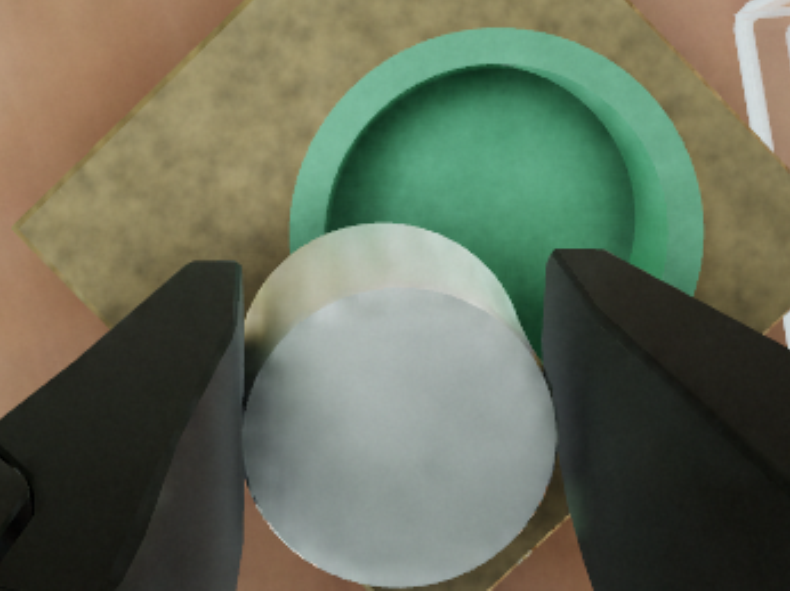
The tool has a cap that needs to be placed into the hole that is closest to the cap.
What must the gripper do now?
Tilt the cap's back end 5° toward the top of the picture, pivoting on its leading end. Shift the cap 9.9 mm to the right and 9.8 mm toward the top of the picture. Then push it straight in.

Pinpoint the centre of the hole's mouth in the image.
(496,235)

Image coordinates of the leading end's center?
(380,360)

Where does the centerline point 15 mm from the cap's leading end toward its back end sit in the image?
(395,425)

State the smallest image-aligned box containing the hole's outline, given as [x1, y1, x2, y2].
[324, 63, 667, 404]

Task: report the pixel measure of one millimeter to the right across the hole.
12.0

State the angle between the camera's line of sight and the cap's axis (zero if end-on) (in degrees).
18°

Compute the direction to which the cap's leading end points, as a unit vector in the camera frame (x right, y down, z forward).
[0.00, -0.15, 0.99]

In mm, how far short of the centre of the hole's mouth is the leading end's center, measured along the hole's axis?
Can't tell exactly when looking along the axis: roughly 0 to 13 mm. A side view would settle it.

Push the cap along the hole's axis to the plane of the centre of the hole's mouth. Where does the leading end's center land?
(377,351)

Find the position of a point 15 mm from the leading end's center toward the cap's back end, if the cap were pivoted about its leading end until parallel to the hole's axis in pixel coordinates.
(394,406)
